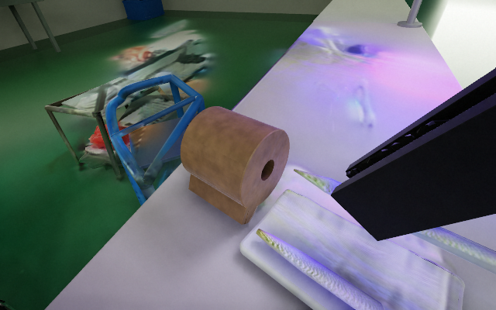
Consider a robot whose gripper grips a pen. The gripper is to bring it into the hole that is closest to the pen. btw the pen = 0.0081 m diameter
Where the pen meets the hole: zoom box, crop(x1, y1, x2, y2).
crop(230, 110, 350, 230)
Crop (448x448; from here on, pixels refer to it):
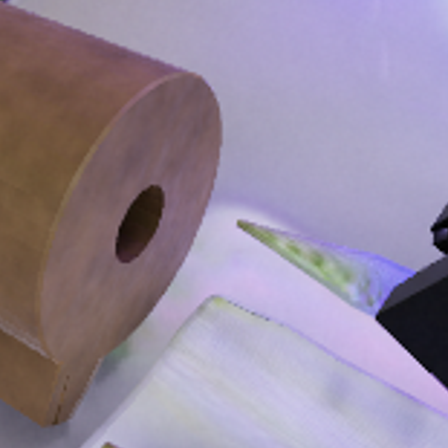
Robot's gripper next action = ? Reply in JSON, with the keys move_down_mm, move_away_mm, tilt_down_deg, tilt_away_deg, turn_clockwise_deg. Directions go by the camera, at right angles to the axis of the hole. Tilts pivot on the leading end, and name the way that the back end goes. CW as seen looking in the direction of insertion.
{"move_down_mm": 6.7, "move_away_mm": -2.6, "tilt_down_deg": 0, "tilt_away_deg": -2, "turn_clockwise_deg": 0}
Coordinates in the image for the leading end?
(237, 222)
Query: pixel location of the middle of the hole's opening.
(140, 224)
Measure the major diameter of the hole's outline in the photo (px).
84 px
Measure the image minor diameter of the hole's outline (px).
34 px
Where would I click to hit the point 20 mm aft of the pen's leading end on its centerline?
(364, 280)
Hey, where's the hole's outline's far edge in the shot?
(156, 230)
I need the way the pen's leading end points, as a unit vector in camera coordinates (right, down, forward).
[-0.79, -0.38, 0.47]
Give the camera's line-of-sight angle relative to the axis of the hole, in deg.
66.0°
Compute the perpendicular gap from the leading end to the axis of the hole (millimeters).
7 mm
